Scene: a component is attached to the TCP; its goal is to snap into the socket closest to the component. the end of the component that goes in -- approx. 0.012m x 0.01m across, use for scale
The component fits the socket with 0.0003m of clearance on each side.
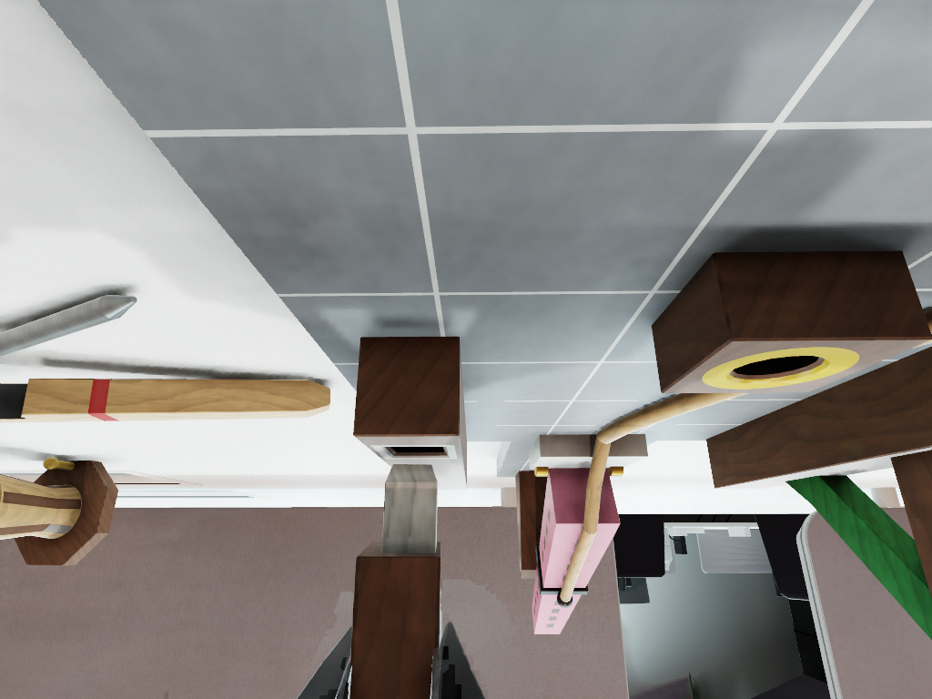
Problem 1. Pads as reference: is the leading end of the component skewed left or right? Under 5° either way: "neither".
neither
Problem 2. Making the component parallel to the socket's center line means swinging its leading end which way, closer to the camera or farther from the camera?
farther
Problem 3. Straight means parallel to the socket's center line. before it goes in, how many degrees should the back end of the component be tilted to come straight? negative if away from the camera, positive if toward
+7°
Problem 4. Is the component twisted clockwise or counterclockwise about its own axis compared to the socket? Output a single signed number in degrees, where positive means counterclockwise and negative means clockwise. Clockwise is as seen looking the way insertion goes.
-3
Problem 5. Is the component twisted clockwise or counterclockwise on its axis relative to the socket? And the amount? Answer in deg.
clockwise, 3°
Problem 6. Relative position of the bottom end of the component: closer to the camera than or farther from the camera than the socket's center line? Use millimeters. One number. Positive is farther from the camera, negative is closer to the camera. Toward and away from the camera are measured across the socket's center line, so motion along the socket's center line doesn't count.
2.1
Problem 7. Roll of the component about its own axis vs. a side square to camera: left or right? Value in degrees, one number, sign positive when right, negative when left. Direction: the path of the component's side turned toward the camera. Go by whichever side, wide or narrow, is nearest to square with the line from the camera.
-3
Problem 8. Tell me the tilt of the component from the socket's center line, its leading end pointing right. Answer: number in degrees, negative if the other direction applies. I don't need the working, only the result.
0
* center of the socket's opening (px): (417, 452)
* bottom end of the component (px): (413, 464)
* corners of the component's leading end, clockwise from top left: (389, 464), (434, 464), (434, 465), (394, 464)
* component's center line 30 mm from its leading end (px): (407, 626)
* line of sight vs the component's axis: 89°
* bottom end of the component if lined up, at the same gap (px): (416, 463)
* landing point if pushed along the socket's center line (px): (414, 454)
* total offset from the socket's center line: 2.2 mm
